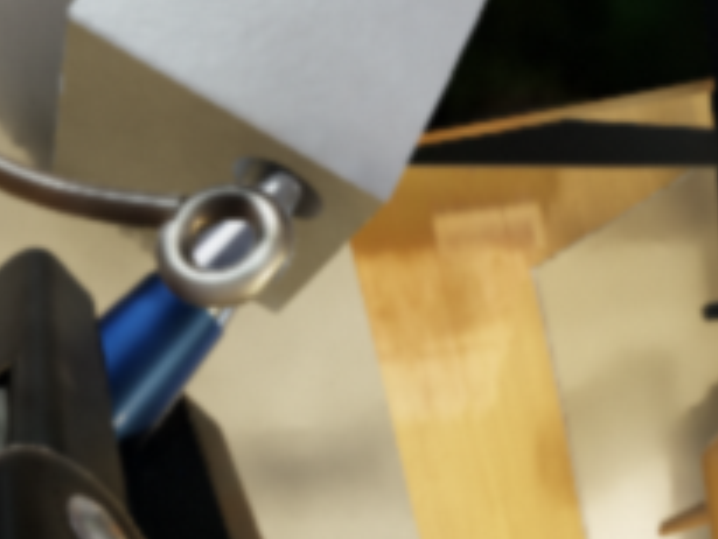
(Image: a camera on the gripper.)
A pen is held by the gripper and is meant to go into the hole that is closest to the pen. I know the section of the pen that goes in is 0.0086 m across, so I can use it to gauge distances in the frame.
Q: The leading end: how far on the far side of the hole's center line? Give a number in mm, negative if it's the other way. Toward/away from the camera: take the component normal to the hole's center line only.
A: -8
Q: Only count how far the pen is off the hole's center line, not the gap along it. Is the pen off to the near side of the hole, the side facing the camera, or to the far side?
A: near
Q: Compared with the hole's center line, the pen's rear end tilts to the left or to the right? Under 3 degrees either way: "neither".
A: left
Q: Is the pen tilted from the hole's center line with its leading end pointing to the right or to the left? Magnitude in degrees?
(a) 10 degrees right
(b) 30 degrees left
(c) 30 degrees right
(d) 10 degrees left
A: a
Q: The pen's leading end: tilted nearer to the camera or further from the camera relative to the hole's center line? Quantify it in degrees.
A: nearer, 3 degrees
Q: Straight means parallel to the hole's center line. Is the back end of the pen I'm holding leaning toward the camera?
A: No.
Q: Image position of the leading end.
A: (289, 182)
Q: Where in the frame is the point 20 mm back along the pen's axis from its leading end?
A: (150, 345)
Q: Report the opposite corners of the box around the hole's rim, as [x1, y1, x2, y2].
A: [232, 156, 323, 219]
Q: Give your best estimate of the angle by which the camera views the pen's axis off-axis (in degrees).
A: 68 degrees
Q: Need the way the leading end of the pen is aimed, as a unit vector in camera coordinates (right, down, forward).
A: [0.63, -0.67, 0.39]
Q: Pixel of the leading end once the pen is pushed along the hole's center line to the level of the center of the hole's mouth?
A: (301, 161)
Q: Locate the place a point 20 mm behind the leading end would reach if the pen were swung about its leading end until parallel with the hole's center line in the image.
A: (183, 365)
